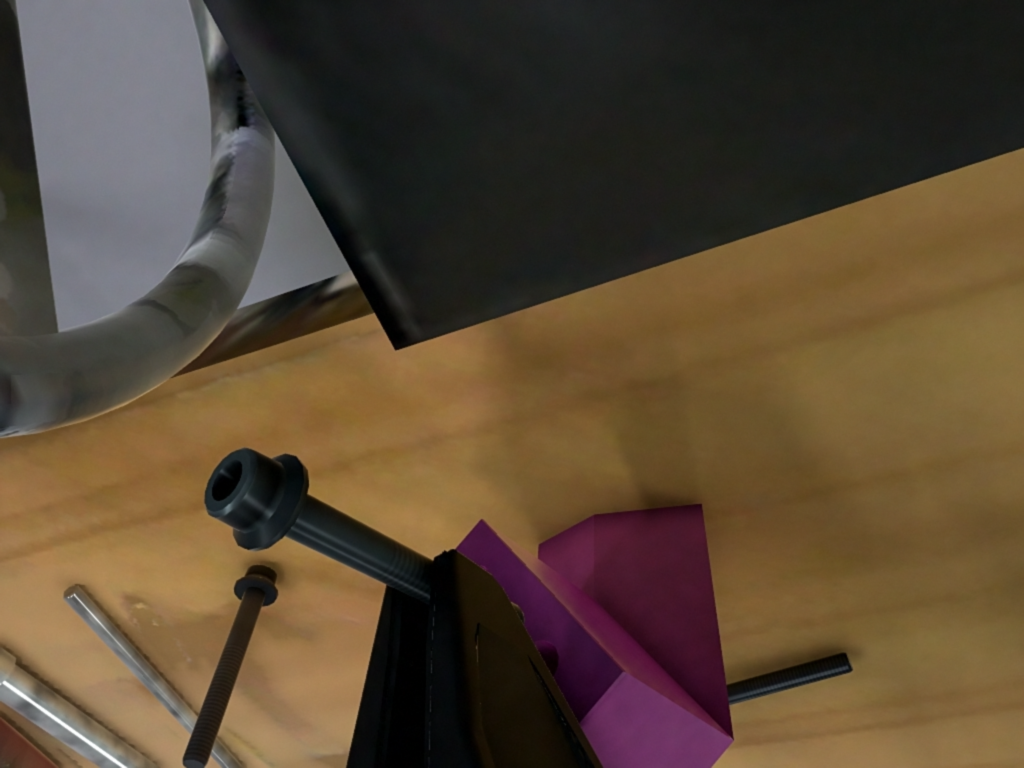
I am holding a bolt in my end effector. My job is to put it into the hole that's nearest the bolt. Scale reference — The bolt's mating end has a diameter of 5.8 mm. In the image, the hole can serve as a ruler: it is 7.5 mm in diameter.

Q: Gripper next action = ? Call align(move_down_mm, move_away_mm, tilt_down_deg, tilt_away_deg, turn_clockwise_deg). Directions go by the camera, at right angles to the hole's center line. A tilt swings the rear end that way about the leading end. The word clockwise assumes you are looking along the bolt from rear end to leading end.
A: align(3.2, -0.5, -3, -2, 0)
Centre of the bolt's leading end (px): (511, 623)
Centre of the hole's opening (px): (538, 663)
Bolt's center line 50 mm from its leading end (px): (268, 499)
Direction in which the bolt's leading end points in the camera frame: [0.58, 0.48, 0.65]

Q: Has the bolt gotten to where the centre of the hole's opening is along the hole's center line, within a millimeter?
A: No
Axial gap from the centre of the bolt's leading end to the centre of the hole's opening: 10.6 mm
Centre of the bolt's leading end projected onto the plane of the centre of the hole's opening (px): (546, 643)
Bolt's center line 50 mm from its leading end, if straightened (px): (284, 487)
